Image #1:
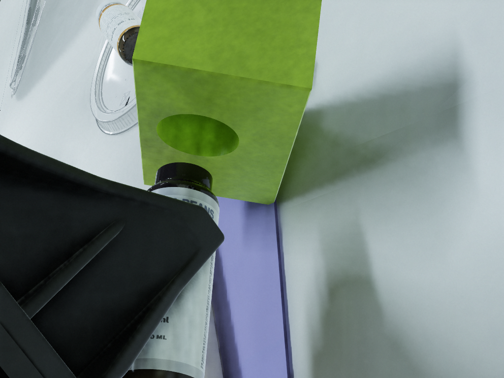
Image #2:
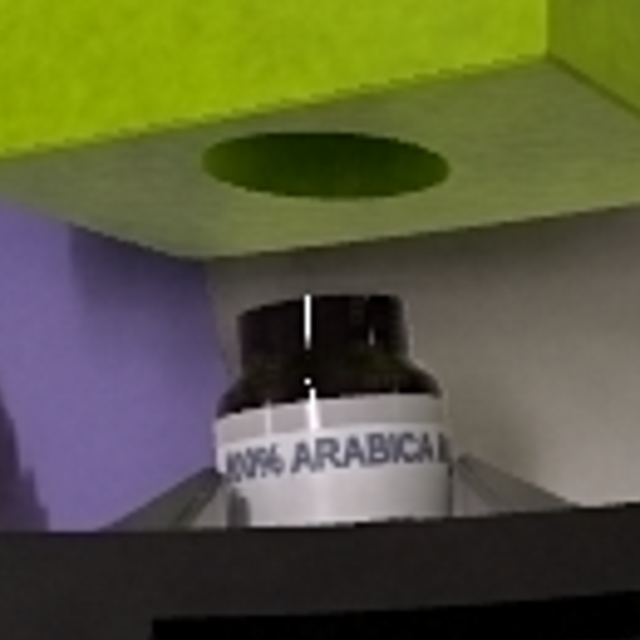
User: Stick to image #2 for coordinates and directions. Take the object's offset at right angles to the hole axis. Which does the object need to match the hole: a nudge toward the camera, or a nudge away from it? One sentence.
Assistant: It needs a nudge away from the camera.

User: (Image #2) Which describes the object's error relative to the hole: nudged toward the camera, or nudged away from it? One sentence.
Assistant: It's nudged toward the camera.

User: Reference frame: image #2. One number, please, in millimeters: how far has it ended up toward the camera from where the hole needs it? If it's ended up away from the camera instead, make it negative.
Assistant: +2.2 mm

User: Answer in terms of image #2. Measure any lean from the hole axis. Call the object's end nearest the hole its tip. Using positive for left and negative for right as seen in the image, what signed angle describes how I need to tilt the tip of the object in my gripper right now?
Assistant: -8°

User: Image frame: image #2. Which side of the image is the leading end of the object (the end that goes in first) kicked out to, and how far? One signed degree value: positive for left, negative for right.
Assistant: 8°

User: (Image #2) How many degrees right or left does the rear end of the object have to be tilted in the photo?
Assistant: 8° left.
